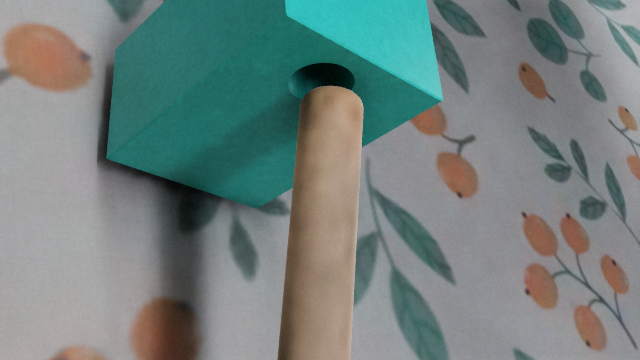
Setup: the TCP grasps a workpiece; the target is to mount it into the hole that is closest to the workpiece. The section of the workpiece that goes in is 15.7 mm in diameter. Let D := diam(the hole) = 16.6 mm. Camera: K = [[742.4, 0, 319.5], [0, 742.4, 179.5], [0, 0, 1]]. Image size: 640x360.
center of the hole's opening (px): (321, 83)
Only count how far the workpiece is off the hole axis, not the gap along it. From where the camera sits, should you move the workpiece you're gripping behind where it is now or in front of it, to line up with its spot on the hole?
In front
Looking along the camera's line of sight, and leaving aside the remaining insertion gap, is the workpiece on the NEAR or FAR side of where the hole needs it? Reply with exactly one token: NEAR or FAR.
FAR
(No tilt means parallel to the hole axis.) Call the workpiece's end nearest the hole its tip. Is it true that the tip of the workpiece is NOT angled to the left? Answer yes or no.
yes
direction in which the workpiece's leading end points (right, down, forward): [0.07, -0.92, 0.38]
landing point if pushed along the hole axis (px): (332, 88)
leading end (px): (332, 92)
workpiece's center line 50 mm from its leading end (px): (319, 287)
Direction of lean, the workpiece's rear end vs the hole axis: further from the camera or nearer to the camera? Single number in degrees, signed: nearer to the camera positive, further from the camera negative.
-6
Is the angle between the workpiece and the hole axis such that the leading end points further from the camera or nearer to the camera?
nearer
